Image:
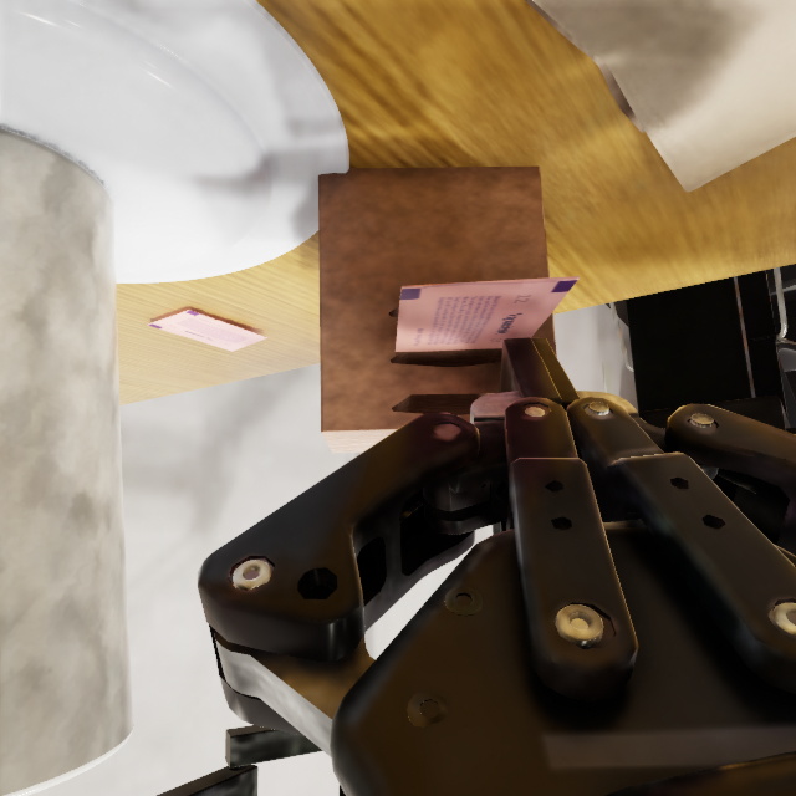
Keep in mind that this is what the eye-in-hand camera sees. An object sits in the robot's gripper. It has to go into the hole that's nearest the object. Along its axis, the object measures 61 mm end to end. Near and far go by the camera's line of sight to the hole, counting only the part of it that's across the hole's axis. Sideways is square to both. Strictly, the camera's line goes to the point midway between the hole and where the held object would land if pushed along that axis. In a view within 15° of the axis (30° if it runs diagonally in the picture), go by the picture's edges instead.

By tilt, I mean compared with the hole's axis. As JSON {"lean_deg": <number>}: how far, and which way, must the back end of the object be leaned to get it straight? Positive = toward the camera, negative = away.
{"lean_deg": -5}

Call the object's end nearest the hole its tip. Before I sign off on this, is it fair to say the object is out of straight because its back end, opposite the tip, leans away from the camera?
No

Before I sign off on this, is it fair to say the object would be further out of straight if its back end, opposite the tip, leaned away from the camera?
No
